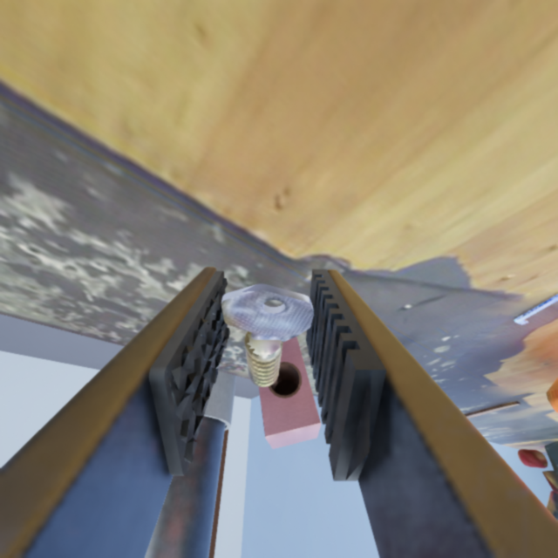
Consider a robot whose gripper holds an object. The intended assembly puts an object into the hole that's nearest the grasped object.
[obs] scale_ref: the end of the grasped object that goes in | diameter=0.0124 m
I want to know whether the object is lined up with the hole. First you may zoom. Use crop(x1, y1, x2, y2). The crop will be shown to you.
crop(190, 310, 350, 470)
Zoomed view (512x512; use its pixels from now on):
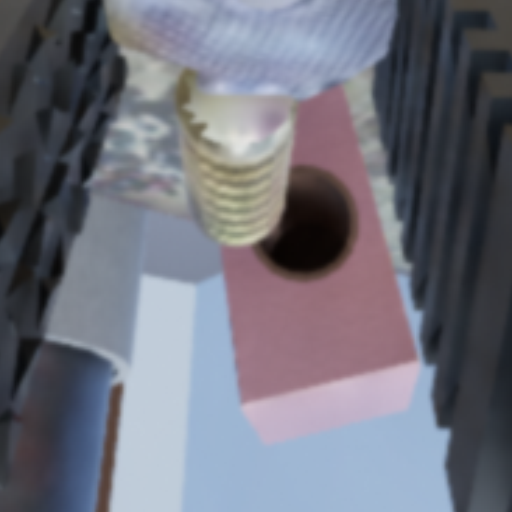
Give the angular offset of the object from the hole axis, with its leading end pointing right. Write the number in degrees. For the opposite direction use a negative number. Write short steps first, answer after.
Leading end at x=236, y=198
30 mm back along its center line: x=236, y=84
If it were straight, that would be at x=199, y=80
The difference has a component of 36.0 px right
At about 10.5 px/mm, that's 36.0 / 10.5 = 3.4 mm
Its back end leans asin(3.4 / 30) = 7° that way, so its leading end points left
Answer: -7
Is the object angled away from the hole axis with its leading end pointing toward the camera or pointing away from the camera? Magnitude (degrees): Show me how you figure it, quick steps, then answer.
If it were straight, the object would be seen about 22° from end-on
It's seen about 20° from end-on
Its back end leans 22 - 20 = 2° toward the camera, so its leading end points away from the camera
Answer: away, 2 degrees
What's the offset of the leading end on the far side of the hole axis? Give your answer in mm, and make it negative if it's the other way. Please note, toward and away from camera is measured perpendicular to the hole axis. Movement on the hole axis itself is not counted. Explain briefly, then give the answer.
Leading end at x=236, y=198, hole at x=302, y=220
Gap along the axis ≈ 33.6 mm
Pushed straight in, it lands at x=261, y=278
Its miss has a component of 45.0 px toward the camera
Scale that way ≈ 6.43 px/mm
Offset = 45.0 / 6.43 = 7.0 mm
Answer: -7.0
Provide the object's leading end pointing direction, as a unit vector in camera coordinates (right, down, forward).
[-0.05, 0.66, 0.75]
